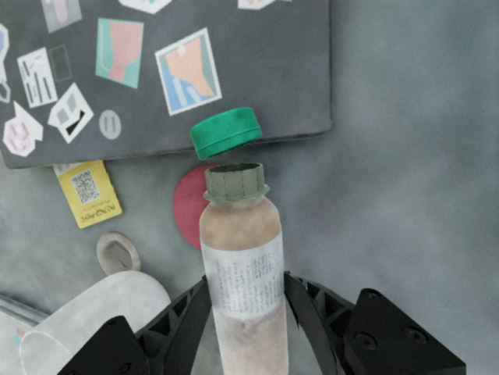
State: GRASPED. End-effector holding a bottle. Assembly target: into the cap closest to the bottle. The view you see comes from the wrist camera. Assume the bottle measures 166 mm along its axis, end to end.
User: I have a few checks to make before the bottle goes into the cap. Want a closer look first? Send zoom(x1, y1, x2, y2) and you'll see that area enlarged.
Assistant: zoom(140, 10, 420, 290)
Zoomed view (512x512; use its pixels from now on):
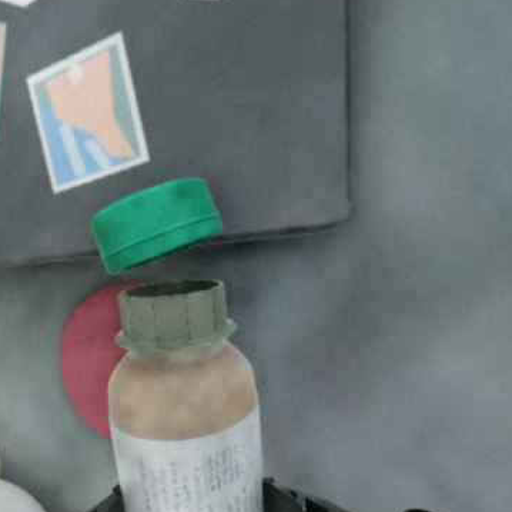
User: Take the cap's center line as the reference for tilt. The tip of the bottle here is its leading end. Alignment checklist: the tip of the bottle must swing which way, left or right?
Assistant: left
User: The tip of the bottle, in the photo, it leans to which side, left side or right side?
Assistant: right
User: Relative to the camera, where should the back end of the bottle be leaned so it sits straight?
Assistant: Toward the camera
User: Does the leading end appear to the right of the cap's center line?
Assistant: no
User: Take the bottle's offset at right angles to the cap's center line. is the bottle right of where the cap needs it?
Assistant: no
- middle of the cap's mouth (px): [167, 253]
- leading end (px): [171, 287]
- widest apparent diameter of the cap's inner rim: 103 px
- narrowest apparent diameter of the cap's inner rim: 3 px
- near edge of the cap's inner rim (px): [167, 251]
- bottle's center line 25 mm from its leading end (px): [179, 358]
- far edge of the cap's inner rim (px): [167, 255]
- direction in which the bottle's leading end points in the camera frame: [-0.09, -0.96, -0.26]
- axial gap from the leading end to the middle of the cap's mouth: 10.8 mm
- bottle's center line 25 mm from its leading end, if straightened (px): [198, 355]
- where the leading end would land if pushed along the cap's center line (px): [159, 256]
